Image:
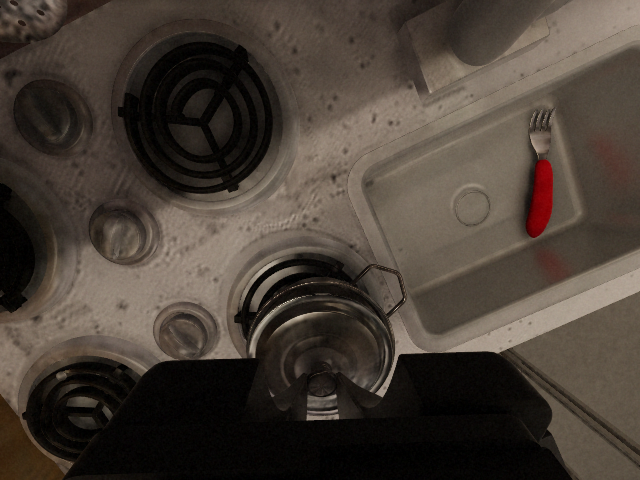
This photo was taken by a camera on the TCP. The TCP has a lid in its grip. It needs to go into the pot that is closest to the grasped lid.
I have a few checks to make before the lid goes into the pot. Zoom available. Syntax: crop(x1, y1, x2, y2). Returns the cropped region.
crop(180, 220, 440, 480)
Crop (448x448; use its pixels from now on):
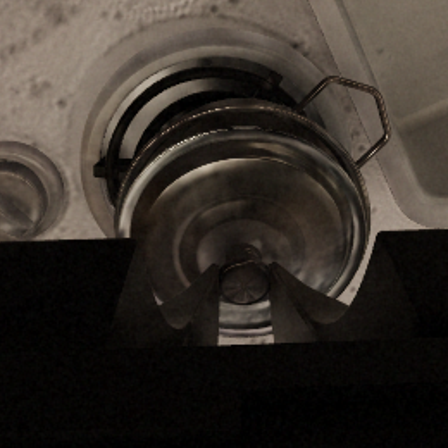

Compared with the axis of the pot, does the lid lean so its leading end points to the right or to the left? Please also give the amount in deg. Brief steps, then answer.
Leading end at (242, 237)
20 mm back along its center line: (244, 282)
If it were straight, that would be at (244, 277)
The difference has a component of 0.3 px to the left
At about 3.09 px/mm, that's 0.3 / 3.09 = 0.1 mm
Its tail end leans asin(0.1 / 20) = 0° that way
Answer: 0°

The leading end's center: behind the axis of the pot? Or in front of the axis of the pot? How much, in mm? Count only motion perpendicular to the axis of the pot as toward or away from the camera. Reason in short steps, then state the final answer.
Leading end at (242, 237), pot at (243, 227)
Gap along the axis ≈ 7.4 mm
Pushed straight in, it lands at (242, 225)
Its miss has a component of 1.8 px toward the viewer
Scale that way ≈ 2.35 px/mm
Offset = 1.8 / 2.35 = 0.8 mm
Answer: in front, 0.8 mm

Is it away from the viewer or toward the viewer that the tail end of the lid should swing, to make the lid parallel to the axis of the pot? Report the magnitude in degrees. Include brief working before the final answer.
If it were straight, the lid would be seen about 35° from end-on
It's seen about 41° from end-on
Its tail end leans 41 - 35 = 6° away from the viewer, so its leading end points toward the viewer
Answer: toward, 6°

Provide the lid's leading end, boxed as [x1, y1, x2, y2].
[119, 125, 365, 334]

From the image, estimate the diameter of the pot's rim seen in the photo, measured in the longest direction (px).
247 px

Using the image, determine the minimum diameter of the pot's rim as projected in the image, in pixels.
222 px

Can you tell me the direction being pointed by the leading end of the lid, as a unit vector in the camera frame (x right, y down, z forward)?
[-0.02, -0.25, 0.97]

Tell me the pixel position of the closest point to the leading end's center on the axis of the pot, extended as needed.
(243, 239)
